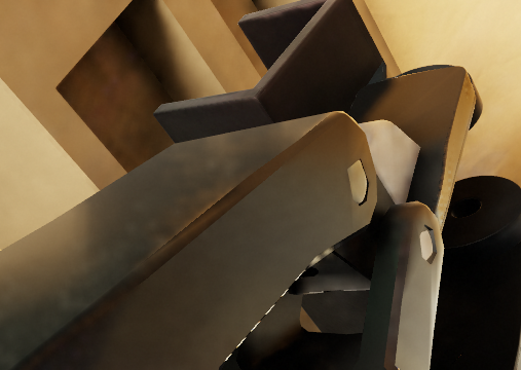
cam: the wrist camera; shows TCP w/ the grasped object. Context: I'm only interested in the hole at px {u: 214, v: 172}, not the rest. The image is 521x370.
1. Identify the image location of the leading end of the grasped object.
(285, 185)
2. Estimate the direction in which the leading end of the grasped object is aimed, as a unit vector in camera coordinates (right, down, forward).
[-0.73, 0.02, 0.69]
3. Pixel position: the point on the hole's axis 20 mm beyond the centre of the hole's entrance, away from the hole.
(287, 155)
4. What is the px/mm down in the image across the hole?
4.4
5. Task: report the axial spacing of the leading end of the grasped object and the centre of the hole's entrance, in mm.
5.6
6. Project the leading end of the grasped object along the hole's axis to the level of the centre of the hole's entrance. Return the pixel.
(266, 189)
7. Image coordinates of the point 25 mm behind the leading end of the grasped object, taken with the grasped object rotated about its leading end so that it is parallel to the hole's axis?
(375, 165)
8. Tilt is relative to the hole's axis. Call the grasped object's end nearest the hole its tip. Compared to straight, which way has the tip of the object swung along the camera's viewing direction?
Away from the camera
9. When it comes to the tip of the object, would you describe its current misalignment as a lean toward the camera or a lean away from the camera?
Away
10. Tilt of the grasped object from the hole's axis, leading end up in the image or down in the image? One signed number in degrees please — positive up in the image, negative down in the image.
8
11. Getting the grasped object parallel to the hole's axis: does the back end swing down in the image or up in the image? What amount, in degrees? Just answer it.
8 degrees up
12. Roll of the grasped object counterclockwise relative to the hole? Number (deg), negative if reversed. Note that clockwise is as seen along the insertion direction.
-1
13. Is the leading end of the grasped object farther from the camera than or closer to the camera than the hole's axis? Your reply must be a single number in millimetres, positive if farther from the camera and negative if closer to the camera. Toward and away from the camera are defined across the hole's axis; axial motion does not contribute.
19.0
